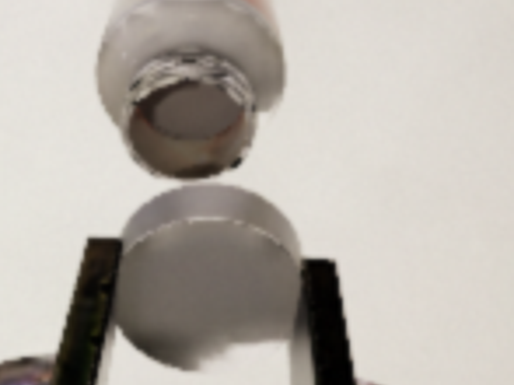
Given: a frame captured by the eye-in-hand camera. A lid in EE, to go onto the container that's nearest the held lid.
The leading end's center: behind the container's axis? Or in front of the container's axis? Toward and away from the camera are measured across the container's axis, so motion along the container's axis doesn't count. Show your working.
Leading end at (208, 260), container at (188, 133)
Gap along the axis ≈ 41.4 mm
Pushed straight on, it lands at (209, 141)
Its miss has a component of 7.2 px away from the viewer
Scale that way ≈ 3.09 px/mm
Offset = 7.2 / 3.09 = 2.3 mm
Answer: Behind
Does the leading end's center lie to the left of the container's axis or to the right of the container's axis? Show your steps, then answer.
Leading end at (208, 260), container at (188, 133)
Gap along the axis ≈ 41.4 mm
Pushed straight on, it lands at (209, 141)
Its miss has a component of 21.6 px to the right
Scale that way ≈ 3.79 px/mm
Offset = 21.6 / 3.79 = 5.7 mm
Answer: Right
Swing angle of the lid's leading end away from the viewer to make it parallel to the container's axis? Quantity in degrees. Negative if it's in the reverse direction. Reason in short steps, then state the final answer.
Leading end at (208, 260)
10 mm back along its center line: (207, 295)
If it were straight, that would be at (208, 298)
The difference has a component of 3.0 px toward the viewer
At about 3.6 px/mm, that's 3.0 / 3.6 = 0.8 mm
Its rear end leans asin(0.8 / 10) = 5° that way, so its leading end points away from the viewer
Answer: -5
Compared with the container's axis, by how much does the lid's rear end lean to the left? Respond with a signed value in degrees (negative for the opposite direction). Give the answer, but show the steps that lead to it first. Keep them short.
Leading end at (208, 260)
10 mm back along its center line: (207, 295)
If it were straight, that would be at (208, 298)
The difference has a component of 1.0 px to the left
At about 4.98 px/mm, that's 1.0 / 4.98 = 0.2 mm
Its rear end leans asin(0.2 / 10) = 1° that way, so its leading end points to the right
Answer: 1
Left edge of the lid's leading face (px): (115, 258)
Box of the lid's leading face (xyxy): [115, 182, 302, 332]
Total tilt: 5°
